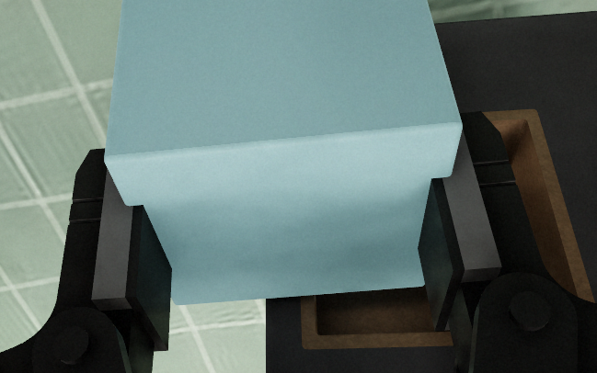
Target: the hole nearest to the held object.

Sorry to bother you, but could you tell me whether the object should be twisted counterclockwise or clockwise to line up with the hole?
Clockwise
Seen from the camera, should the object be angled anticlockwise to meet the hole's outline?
No
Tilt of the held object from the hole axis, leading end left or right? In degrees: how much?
0°
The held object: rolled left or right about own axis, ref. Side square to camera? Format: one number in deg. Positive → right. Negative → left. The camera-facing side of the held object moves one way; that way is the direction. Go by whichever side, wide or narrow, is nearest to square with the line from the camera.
-1
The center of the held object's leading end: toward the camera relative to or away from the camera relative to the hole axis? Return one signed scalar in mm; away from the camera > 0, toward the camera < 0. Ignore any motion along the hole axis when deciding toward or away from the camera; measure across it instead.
1.6
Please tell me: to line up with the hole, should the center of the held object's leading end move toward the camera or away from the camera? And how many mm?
1.6 mm toward
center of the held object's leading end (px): (289, 193)
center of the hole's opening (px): (429, 218)
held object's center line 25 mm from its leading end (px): (281, 122)
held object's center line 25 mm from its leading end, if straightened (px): (281, 123)
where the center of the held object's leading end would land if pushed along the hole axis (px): (290, 205)
